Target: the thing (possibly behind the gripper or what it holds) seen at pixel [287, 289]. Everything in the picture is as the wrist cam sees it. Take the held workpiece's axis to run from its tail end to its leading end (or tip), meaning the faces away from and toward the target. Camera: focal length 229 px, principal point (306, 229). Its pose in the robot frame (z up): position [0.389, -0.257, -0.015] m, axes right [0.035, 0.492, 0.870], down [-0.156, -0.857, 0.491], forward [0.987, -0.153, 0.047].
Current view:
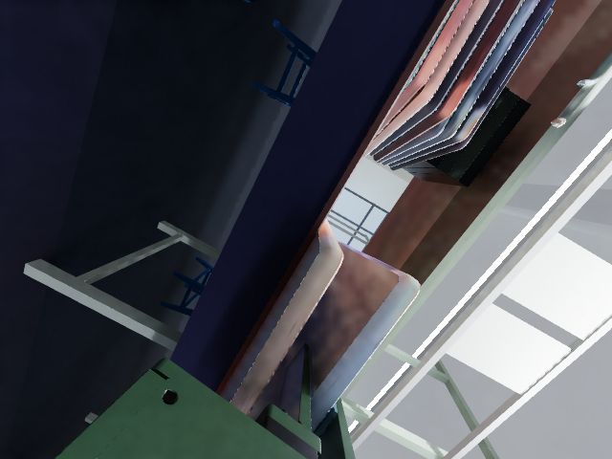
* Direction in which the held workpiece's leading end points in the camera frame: [-0.80, -0.60, -0.02]
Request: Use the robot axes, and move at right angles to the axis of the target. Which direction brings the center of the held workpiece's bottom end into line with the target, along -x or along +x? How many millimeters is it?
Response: Hard to tell from this view: somewhere between 12.0 mm -x and 1.0 mm -x. A closer look or another angle would help.
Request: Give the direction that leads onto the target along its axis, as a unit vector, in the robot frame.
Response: [0.00, 0.00, -1.00]
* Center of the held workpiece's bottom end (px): (305, 308)
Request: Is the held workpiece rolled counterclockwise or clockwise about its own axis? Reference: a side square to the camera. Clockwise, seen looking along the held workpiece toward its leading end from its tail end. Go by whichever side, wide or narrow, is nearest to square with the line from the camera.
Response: Counterclockwise
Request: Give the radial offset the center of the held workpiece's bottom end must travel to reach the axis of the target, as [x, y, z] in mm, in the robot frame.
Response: [-4.0, 12.1, 0.0]
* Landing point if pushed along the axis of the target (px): (283, 296)
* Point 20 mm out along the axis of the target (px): (302, 297)
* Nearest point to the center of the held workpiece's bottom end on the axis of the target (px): (310, 301)
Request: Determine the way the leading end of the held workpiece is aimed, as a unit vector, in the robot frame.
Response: [0.05, 0.12, -0.99]
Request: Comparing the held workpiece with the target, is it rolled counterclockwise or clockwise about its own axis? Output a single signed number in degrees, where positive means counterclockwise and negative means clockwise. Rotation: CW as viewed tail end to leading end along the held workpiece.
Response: -7.8
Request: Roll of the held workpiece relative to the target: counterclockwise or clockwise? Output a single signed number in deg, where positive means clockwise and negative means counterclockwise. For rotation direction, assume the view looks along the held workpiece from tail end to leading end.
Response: +7.8
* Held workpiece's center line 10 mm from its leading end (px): (311, 313)
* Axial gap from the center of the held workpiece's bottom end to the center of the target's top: 29.8 mm
